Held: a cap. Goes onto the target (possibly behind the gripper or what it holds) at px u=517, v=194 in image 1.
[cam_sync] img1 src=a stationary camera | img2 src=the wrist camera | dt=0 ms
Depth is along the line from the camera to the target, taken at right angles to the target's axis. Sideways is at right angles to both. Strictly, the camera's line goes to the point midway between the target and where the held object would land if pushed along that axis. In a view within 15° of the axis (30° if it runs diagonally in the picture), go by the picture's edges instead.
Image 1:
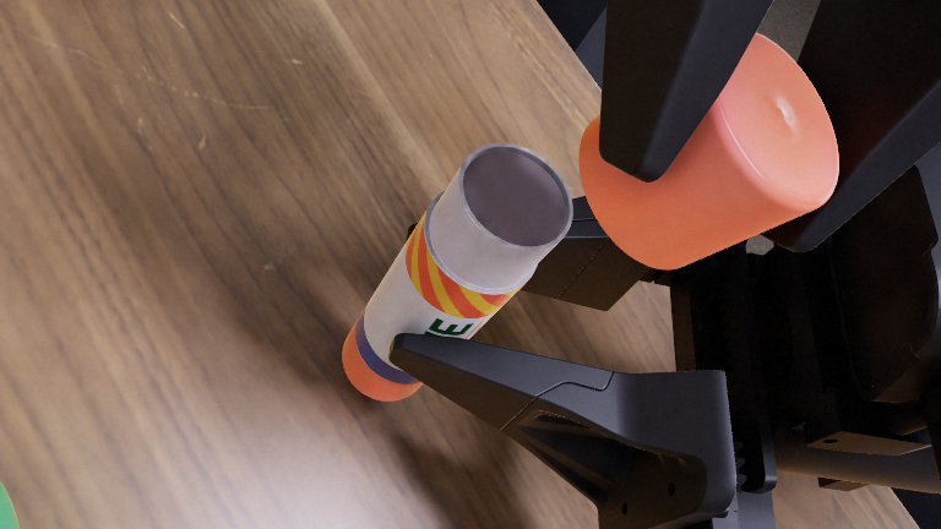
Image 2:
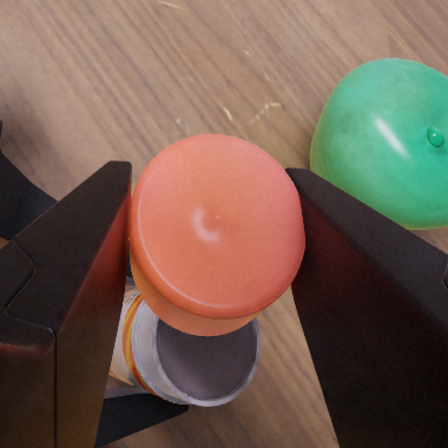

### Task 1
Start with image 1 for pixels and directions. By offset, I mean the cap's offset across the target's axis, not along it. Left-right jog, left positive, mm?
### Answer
15.7 mm

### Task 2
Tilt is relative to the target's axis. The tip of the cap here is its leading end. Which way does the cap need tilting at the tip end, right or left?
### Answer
Right

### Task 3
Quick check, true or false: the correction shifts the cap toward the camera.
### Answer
False

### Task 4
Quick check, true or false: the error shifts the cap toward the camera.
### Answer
True
